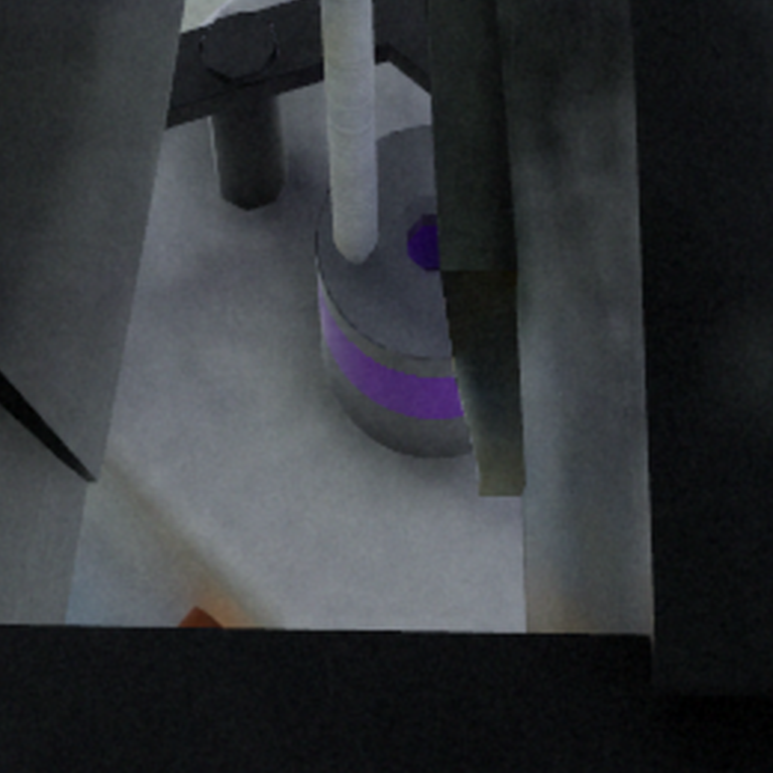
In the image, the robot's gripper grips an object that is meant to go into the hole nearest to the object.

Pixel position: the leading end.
(356, 252)
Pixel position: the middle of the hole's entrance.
(436, 235)
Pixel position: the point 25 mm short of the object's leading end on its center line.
(352, 142)
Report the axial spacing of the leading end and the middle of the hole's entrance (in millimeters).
1
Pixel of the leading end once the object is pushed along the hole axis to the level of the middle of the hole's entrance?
(356, 256)
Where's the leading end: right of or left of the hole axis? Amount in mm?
9 mm left
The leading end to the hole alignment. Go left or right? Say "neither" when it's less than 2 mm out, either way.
Right
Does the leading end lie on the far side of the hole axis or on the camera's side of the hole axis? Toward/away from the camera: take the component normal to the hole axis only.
Camera's side
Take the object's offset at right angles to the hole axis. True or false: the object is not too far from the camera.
True
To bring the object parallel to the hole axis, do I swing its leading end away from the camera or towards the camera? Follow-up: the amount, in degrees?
3 degrees towards
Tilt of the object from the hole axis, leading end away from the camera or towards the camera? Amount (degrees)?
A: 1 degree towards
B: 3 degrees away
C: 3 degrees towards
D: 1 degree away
B
